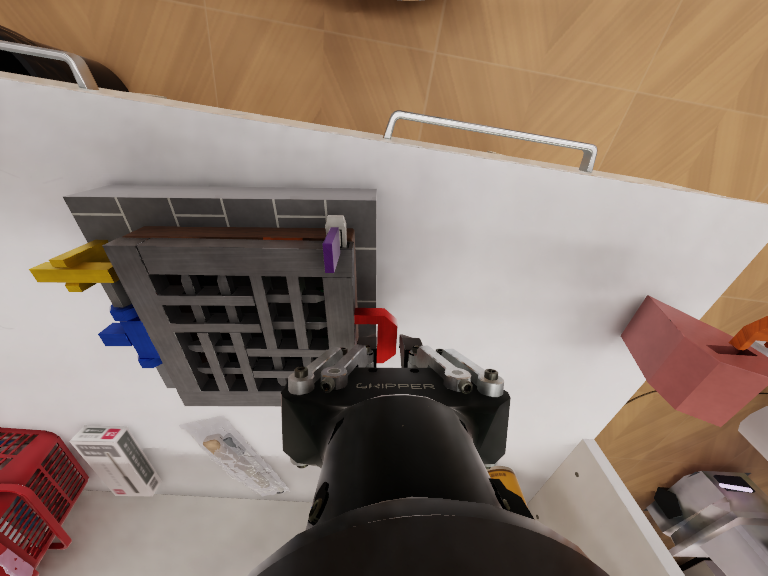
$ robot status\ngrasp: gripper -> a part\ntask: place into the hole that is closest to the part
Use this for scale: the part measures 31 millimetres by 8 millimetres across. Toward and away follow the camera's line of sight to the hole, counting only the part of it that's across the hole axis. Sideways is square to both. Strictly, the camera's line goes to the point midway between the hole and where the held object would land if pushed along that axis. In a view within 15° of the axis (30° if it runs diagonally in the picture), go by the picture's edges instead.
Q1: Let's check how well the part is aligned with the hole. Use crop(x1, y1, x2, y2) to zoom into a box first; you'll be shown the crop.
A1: crop(668, 290, 768, 390)
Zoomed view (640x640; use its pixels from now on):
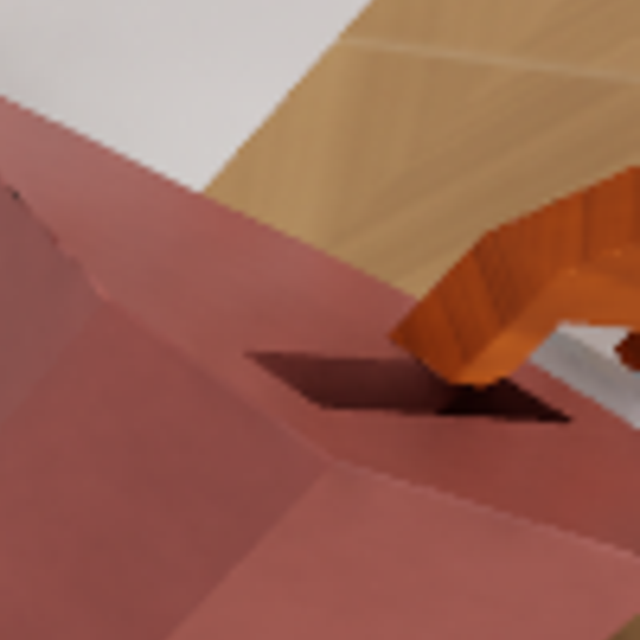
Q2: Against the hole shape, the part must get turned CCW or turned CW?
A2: CCW
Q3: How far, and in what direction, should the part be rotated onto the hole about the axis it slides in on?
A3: 3.9 degrees counterclockwise
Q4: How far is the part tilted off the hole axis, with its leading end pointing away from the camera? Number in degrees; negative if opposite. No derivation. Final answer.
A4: +0.5
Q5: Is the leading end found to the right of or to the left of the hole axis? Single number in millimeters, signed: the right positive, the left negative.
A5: +7.7
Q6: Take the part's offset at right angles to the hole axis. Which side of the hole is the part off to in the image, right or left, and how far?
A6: Right, 7.7 mm
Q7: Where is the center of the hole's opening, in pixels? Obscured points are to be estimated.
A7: (405, 386)
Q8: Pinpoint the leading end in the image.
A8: (549, 374)
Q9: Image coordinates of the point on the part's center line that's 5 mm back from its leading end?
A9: (582, 341)
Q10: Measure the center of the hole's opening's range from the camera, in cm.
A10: 35.1 cm
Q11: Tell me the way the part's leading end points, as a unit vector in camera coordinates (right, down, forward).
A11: [-0.09, 0.85, 0.52]
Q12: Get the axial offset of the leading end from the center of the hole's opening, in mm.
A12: 7.5 mm
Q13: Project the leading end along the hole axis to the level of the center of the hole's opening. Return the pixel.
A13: (502, 421)
